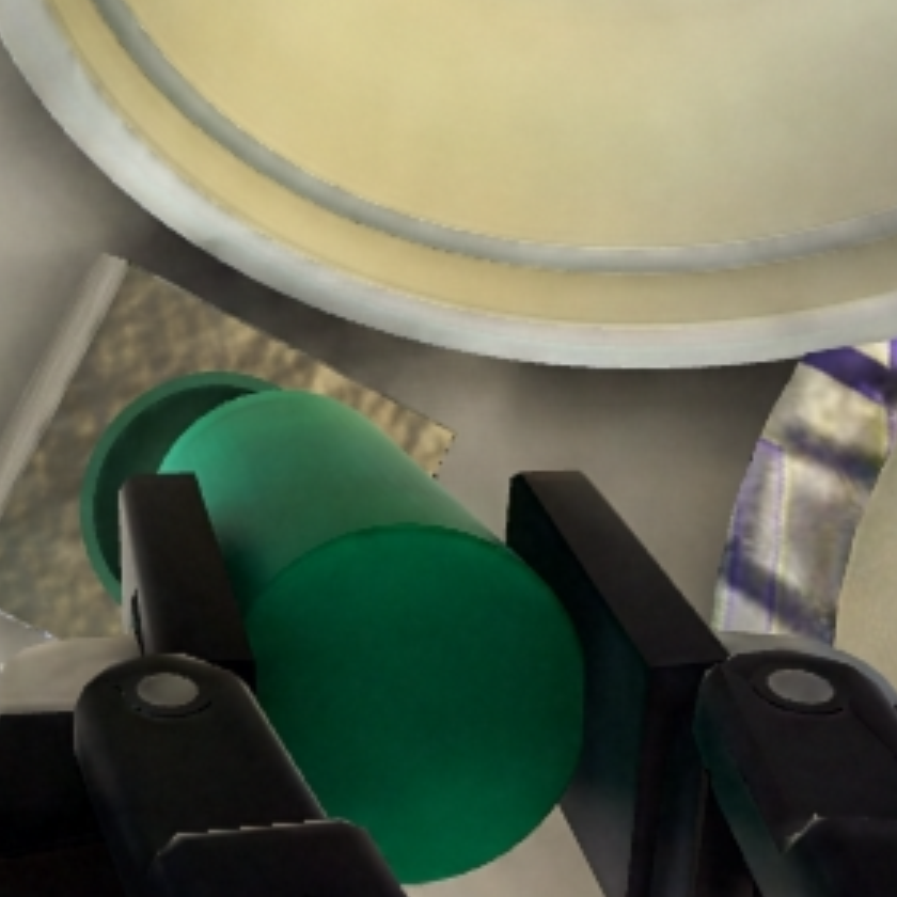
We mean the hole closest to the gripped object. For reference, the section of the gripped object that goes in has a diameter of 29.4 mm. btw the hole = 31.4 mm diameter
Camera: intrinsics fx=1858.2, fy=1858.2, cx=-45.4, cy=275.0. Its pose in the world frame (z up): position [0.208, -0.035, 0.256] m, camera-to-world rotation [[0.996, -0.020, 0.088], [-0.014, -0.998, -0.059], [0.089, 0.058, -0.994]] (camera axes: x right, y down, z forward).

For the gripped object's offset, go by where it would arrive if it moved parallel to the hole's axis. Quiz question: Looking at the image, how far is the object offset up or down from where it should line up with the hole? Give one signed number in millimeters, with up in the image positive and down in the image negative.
+5 mm
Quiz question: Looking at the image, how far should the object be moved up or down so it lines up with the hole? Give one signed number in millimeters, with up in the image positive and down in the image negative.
-5 mm
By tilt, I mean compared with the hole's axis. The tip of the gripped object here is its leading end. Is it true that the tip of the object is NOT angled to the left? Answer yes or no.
yes
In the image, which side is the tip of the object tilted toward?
Right
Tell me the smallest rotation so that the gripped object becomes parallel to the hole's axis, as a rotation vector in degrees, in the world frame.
[-3, 6, 0]
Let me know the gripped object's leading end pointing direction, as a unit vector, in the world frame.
[0.10, 0.06, -0.99]
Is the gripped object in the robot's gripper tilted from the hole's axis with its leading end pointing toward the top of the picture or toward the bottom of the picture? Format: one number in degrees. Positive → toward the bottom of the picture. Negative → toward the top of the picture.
-3
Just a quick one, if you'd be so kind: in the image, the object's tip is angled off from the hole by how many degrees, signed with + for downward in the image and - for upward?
-3°
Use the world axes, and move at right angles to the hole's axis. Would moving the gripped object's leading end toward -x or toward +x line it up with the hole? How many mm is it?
0 mm
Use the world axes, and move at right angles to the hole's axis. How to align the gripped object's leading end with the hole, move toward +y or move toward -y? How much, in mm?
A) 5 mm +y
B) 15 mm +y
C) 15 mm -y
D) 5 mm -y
D
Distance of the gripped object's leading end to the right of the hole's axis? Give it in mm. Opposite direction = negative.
0
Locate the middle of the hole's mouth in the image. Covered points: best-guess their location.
(215, 507)
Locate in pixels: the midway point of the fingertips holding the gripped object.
(344, 570)
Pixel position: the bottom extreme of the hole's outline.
(214, 628)
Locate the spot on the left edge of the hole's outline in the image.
(93, 509)
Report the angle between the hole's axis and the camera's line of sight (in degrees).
17°
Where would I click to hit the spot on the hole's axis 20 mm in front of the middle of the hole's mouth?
(253, 538)
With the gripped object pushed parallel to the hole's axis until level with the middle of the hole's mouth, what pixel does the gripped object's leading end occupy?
(212, 471)
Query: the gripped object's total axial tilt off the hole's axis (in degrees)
7°
